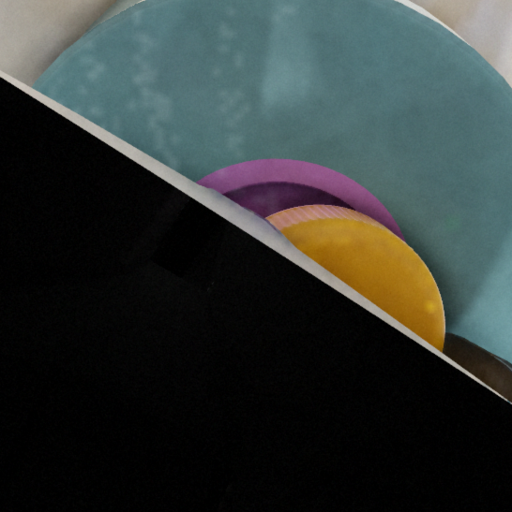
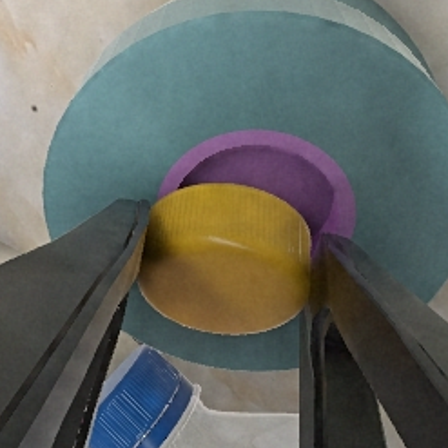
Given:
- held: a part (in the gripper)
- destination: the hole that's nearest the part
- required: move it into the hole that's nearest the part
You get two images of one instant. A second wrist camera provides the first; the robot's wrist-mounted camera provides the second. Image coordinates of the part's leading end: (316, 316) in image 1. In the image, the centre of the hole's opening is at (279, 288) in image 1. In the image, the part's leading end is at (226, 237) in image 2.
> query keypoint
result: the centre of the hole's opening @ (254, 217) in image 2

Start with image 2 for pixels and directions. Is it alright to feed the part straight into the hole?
Not yet. Tilt the part's rear end 3.7° right and 16.2° towards the camera, pivoting on its leading end. Move the part 5.3 mm right and 0.5 mm towards the camera. Then push it straight in.
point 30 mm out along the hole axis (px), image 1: (268, 424)
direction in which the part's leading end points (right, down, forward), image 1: [-0.19, -0.23, 0.95]
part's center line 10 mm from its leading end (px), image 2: (221, 287)
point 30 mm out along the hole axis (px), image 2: (261, 345)
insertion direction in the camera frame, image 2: [0.05, -0.40, 0.92]
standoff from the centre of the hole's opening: 5.2 mm
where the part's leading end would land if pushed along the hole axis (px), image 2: (226, 219)
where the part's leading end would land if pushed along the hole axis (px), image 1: (315, 297)
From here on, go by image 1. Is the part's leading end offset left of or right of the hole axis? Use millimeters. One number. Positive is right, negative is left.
5.1
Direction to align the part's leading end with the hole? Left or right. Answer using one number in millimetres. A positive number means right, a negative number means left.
-5.1
